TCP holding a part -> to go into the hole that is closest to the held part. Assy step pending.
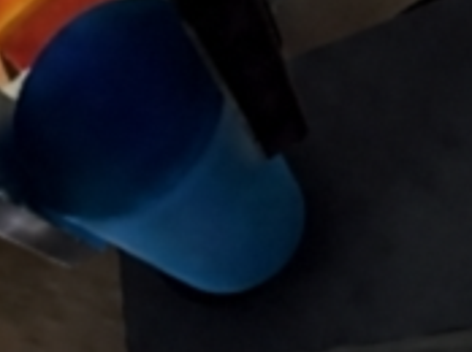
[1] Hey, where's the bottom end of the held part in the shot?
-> [228, 223]
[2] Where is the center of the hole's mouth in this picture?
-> [219, 236]
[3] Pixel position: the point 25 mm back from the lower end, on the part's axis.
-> [191, 187]
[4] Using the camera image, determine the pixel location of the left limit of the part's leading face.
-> [160, 237]
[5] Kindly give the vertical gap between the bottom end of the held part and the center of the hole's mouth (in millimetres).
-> 4
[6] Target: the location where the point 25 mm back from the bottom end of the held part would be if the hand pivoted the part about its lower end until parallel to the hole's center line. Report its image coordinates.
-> [185, 175]
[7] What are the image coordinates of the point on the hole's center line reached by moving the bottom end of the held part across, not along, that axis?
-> [214, 230]
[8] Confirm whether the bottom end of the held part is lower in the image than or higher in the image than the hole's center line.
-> Higher
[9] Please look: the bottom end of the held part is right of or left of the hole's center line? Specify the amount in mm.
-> 3 mm right
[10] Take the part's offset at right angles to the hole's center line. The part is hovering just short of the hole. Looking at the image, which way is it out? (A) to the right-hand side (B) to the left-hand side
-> A
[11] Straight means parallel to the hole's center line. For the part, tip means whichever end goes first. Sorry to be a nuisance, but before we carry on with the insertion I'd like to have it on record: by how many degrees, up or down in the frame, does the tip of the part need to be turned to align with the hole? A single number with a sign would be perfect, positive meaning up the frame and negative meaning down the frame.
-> -6°
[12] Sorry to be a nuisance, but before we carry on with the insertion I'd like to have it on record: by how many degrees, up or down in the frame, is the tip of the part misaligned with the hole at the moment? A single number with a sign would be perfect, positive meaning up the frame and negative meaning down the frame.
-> +6°
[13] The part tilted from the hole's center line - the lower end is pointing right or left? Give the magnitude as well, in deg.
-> 2° left
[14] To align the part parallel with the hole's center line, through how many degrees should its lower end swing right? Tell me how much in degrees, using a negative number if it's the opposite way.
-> +2
